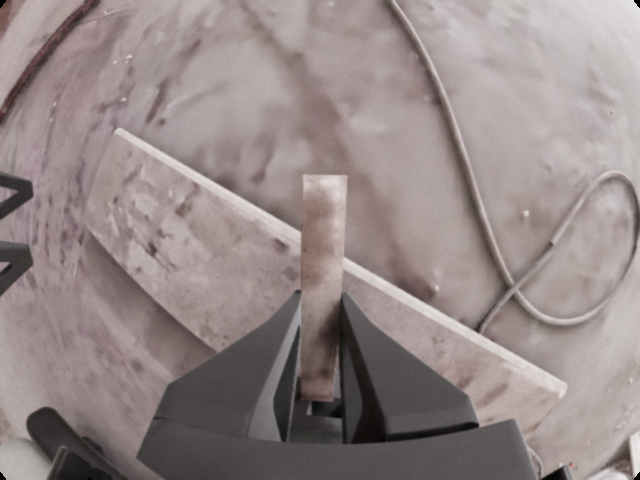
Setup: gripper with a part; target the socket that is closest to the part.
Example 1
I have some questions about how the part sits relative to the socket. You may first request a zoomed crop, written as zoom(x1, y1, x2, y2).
zoom(230, 280, 400, 450)
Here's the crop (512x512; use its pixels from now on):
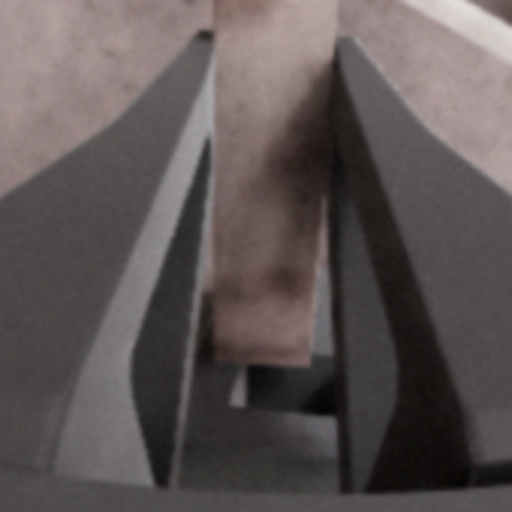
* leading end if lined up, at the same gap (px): (291, 370)
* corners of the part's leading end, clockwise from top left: (222, 303), (310, 308), (309, 368), (213, 362)
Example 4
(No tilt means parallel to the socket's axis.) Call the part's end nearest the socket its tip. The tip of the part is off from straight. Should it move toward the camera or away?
toward
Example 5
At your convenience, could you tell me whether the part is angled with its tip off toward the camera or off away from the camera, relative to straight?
Away
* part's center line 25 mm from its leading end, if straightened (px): (269, 212)
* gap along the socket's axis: 2.3 mm
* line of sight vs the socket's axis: 51°
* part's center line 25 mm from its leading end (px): (268, 225)
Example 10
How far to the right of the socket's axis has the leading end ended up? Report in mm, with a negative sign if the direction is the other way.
-4.9
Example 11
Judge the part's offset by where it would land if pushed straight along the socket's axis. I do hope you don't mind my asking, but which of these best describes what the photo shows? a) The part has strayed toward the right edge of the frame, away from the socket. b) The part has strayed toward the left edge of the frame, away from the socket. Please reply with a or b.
b
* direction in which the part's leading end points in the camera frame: [-0.03, 0.97, 0.23]
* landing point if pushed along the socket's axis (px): (263, 345)
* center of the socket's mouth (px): (290, 380)
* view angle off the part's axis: 45°
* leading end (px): (264, 335)
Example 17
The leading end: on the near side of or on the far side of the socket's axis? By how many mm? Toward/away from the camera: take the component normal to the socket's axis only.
10.0 mm to the far side
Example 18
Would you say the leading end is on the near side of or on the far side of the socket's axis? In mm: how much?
10.0 mm to the far side
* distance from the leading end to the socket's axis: 11.2 mm
